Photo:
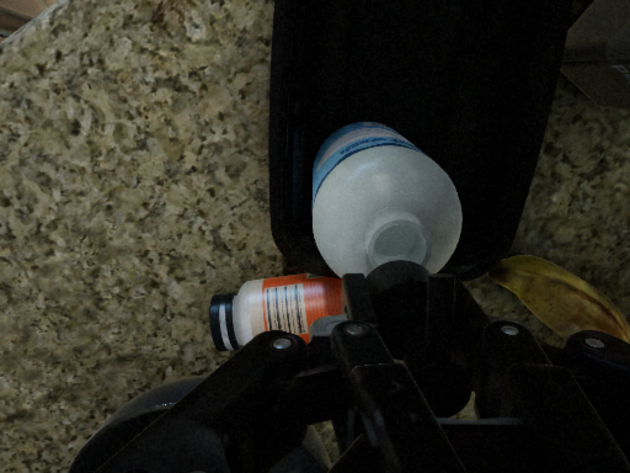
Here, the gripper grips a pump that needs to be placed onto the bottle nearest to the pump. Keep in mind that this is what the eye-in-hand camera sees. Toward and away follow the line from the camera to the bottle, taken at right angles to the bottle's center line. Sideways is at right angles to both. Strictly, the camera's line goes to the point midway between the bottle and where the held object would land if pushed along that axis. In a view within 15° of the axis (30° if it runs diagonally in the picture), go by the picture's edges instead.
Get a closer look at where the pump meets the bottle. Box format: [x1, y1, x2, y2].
[270, 140, 570, 440]
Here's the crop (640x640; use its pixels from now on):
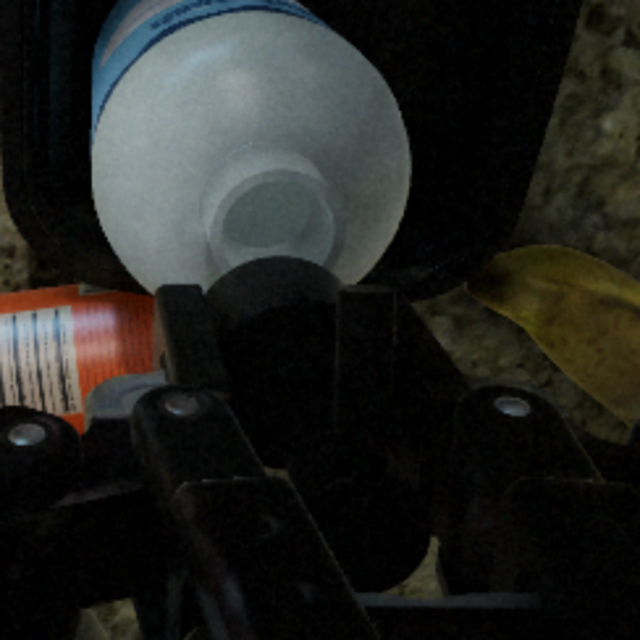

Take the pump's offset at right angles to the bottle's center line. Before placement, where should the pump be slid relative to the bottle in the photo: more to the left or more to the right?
It should be slid more to the right.

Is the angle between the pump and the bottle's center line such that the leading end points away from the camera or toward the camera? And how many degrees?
1 degree away

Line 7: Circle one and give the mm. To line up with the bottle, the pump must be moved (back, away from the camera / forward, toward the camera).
Forward, toward the camera, 8 mm

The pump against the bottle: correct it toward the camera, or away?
toward the camera

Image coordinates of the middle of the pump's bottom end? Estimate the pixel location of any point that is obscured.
[275, 334]

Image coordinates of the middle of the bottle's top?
[278, 234]

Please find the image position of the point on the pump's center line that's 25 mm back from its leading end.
[307, 410]

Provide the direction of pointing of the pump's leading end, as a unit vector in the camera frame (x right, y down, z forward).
[-0.02, -0.30, 0.95]

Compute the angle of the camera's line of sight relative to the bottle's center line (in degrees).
22

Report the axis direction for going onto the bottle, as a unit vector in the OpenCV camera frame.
[-0.01, -0.32, 0.95]

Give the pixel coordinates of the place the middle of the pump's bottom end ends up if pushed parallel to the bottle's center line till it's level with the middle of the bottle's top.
[257, 288]
